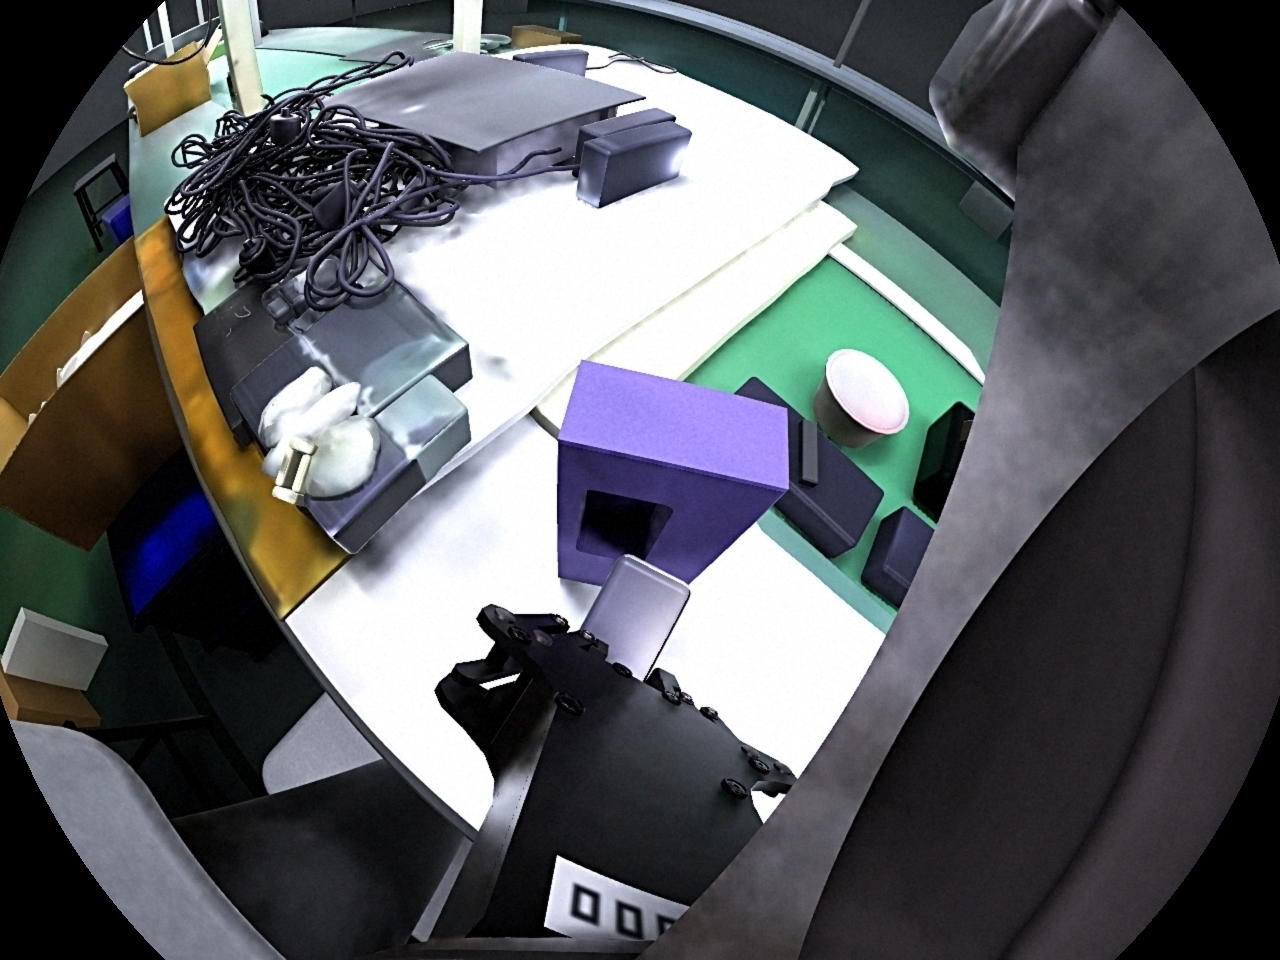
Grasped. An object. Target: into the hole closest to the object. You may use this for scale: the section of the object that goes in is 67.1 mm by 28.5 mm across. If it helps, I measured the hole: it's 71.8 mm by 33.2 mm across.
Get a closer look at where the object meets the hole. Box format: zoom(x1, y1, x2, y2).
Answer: zoom(520, 410, 790, 680)
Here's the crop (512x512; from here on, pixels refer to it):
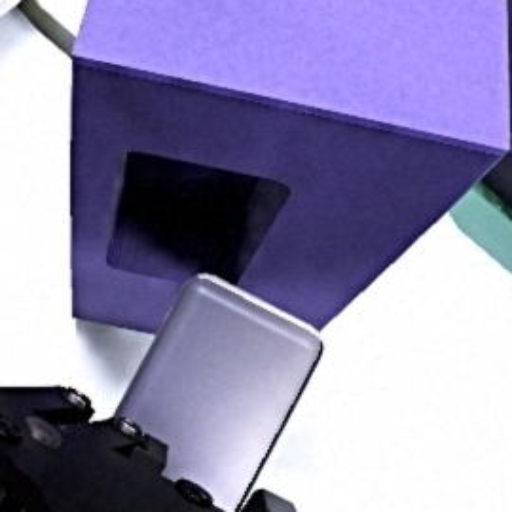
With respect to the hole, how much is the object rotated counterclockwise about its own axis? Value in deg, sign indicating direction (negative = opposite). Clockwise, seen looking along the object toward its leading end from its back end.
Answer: 1
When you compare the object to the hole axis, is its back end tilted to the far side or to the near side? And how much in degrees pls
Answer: far side, 14°
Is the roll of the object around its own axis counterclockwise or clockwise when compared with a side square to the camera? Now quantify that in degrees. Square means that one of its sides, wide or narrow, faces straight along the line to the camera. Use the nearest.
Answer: clockwise, 4°
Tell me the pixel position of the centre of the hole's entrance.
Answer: (184, 233)
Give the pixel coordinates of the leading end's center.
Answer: (249, 304)
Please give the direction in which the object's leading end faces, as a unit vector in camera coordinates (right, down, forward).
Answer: [0.46, -0.86, 0.22]
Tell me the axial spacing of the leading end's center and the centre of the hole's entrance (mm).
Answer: 13 mm
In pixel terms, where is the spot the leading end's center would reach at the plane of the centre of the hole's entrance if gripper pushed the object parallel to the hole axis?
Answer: (258, 246)
